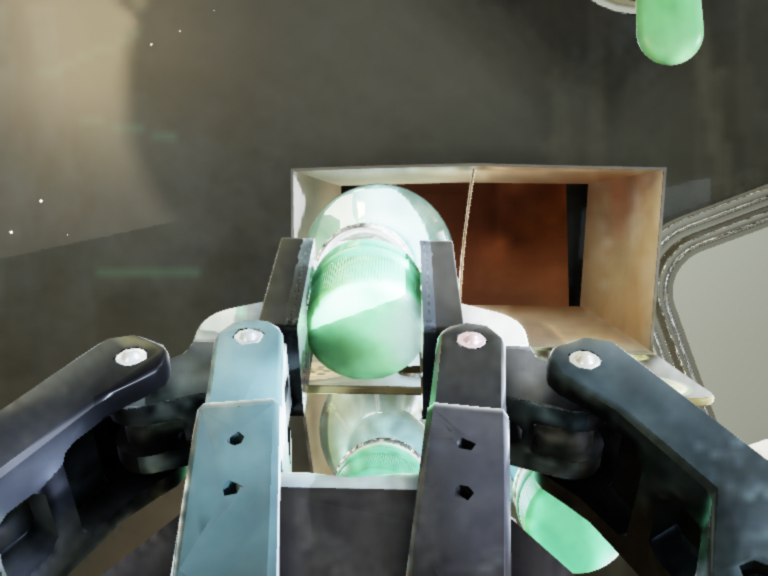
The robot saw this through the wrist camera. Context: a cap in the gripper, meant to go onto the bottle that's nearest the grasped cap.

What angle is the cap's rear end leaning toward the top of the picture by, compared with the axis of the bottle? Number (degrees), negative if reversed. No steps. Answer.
-25
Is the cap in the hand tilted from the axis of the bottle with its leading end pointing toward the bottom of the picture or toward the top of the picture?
Up
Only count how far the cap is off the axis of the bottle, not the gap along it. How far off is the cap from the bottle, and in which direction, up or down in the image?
1 mm down
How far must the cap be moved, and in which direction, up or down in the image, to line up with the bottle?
1 mm up
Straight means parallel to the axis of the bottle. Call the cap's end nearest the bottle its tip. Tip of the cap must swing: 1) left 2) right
2
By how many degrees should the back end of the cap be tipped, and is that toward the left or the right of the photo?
2°, toward the left.
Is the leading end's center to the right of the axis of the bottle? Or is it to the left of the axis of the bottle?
Right
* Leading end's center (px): (367, 286)
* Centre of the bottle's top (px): (358, 281)
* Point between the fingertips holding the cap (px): (368, 274)
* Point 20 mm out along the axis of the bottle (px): (349, 290)
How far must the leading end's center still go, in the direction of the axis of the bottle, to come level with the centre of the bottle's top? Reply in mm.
Can't tell exactly when looking along the axis: roughly 1 to 19 mm. A look from the side would settle it.
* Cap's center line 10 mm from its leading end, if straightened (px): (363, 291)
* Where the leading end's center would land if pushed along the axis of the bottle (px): (370, 283)
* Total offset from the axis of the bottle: 3 mm
